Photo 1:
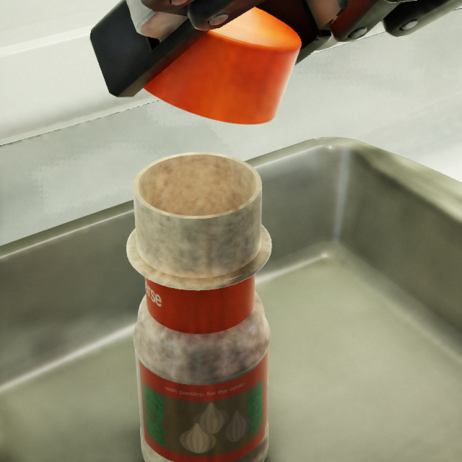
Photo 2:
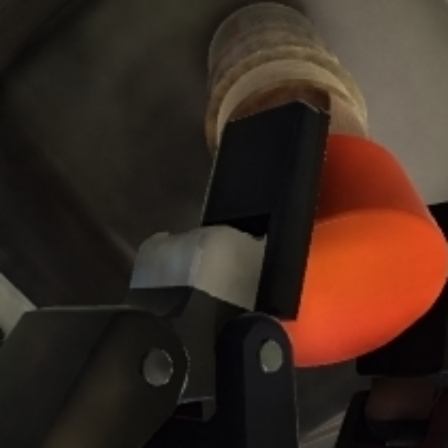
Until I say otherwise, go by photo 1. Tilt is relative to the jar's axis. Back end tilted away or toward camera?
away
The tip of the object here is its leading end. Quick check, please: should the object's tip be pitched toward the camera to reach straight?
No
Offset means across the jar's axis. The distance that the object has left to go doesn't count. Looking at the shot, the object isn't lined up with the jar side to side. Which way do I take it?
Left
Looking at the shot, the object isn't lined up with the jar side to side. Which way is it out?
Right
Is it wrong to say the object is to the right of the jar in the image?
No
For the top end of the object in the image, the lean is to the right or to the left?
right
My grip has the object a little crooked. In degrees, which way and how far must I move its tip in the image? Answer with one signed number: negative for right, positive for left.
-19°
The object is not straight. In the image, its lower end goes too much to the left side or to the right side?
left
